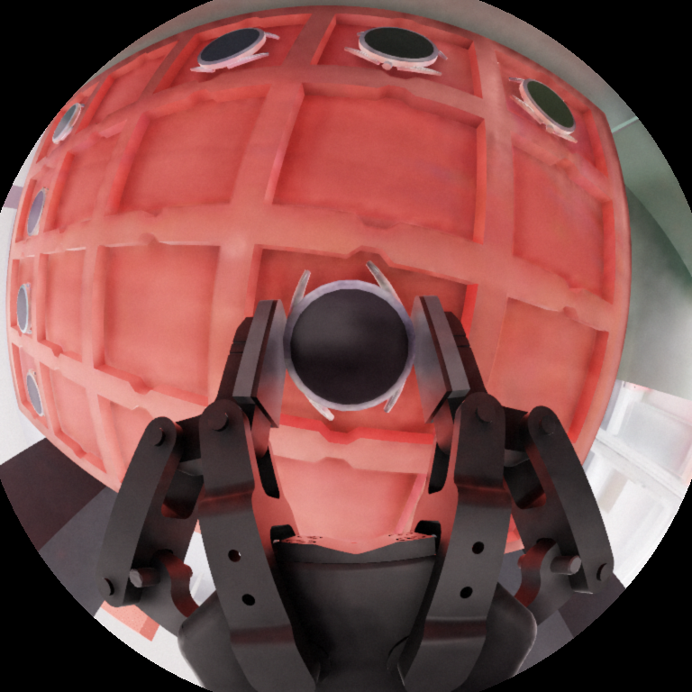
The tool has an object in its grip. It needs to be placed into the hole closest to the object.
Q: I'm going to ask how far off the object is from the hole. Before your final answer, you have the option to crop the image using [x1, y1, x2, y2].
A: [110, 160, 510, 560]
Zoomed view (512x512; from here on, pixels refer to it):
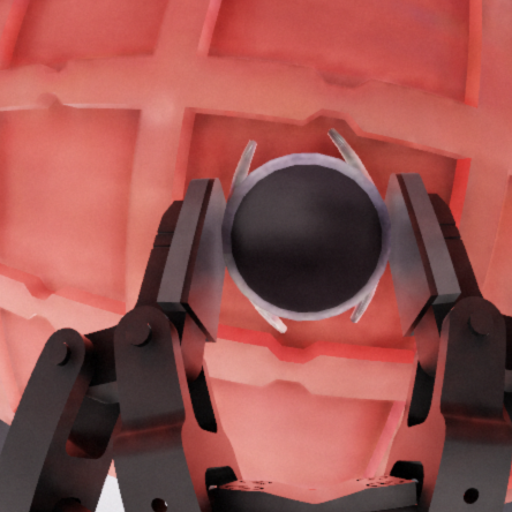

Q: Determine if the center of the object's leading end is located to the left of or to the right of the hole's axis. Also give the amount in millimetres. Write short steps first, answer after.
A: Leading end at (306, 234), hole at (312, 245)
Gap along the axis ≈ 1.8 mm
Pushed straight in, it lands at (305, 233)
Its miss has a component of 6.8 px to the left
Scale that way ≈ 3.35 px/mm
Offset = 6.8 / 3.35 = 2.0 mm
Final answer: 2.0 mm left

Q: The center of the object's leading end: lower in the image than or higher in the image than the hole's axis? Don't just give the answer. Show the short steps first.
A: Leading end at (306, 234), hole at (312, 245)
Gap along the axis ≈ 1.8 mm
Pushed straight in, it lands at (305, 233)
Its miss has a component of 12.2 px toward the top of the picture
Scale that way ≈ 3.3 px/mm
Offset = 12.2 / 3.3 = 3.7 mm
Final answer: Higher
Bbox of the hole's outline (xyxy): [162, 92, 474, 374]
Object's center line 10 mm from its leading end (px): (306, 241)
